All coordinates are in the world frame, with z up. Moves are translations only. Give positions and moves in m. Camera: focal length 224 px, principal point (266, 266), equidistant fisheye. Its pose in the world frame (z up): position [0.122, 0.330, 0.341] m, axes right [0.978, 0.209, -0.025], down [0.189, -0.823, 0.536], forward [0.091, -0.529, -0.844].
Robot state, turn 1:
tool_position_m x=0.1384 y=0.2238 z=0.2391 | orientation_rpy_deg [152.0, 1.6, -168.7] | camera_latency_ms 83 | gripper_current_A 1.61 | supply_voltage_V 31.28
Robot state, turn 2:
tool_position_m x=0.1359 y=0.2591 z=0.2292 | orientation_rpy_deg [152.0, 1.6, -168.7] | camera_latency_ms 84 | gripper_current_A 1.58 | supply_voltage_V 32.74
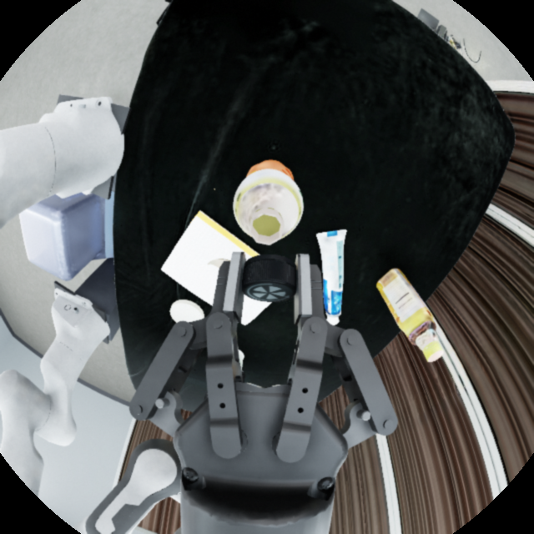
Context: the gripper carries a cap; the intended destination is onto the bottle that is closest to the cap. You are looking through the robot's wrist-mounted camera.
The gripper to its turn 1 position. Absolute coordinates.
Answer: x=0.1384 y=0.2238 z=0.2391
